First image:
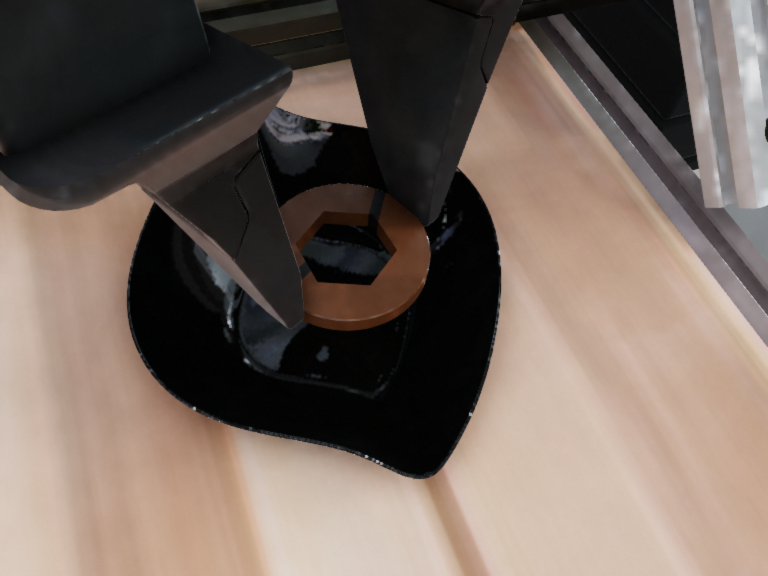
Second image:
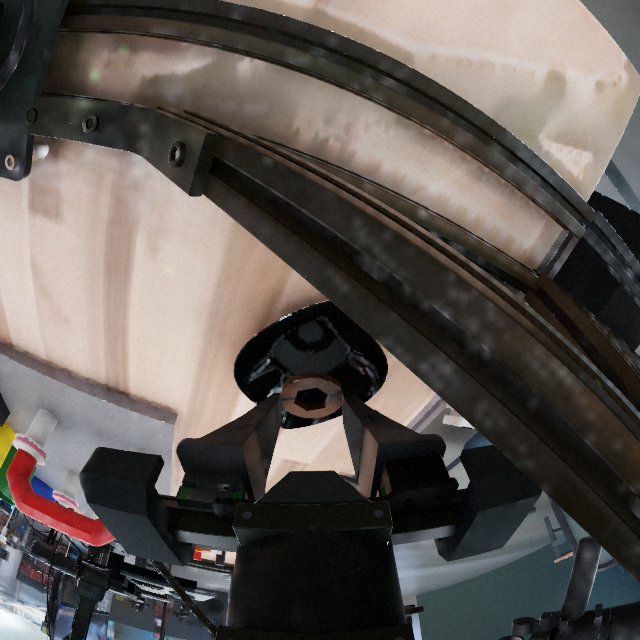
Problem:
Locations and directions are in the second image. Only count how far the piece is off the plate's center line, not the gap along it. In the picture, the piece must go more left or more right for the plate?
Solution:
More left
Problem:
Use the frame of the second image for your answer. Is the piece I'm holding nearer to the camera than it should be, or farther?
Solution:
It's farther than it should be.
